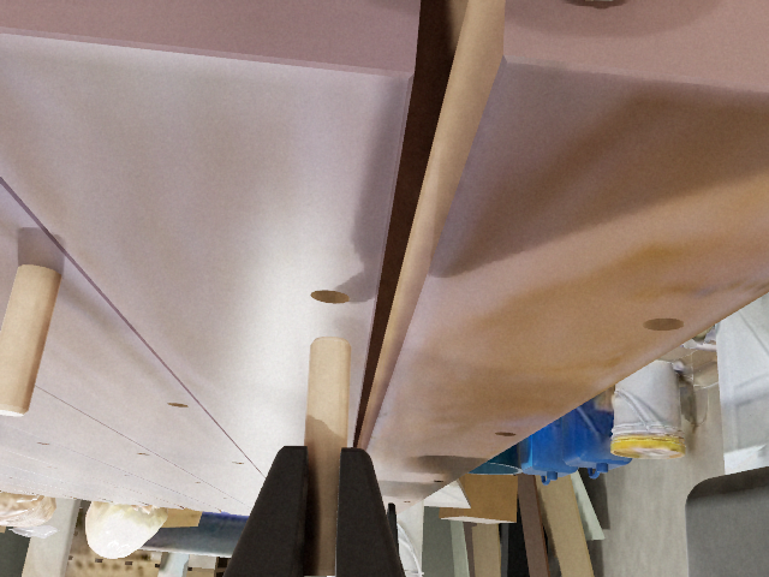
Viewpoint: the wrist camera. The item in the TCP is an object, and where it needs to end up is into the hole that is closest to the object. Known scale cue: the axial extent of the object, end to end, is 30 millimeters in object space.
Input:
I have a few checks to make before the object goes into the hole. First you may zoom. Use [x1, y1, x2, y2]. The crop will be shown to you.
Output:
[110, 170, 460, 520]
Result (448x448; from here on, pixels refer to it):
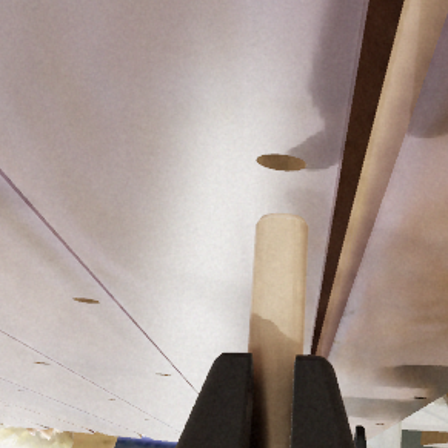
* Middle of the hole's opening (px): (281, 162)
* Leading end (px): (282, 219)
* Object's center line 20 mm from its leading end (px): (272, 411)
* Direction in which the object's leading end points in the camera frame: [0.02, -0.93, 0.36]
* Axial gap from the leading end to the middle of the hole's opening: 5.4 mm
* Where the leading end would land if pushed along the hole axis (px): (288, 172)
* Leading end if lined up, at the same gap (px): (275, 211)
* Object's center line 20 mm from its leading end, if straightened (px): (260, 411)

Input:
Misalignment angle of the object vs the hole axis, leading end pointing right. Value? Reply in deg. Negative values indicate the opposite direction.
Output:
-4

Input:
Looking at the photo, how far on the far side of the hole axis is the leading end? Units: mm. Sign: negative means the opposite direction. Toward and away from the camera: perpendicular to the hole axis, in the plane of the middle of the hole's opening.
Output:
+2.9

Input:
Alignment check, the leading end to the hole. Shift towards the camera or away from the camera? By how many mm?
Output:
Towards, 2.9 mm

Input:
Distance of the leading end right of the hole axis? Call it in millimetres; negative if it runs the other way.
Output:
+0.8

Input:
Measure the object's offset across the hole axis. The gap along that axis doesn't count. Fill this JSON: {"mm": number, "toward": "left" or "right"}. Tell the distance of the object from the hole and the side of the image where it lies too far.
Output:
{"mm": 0.8, "toward": "right"}
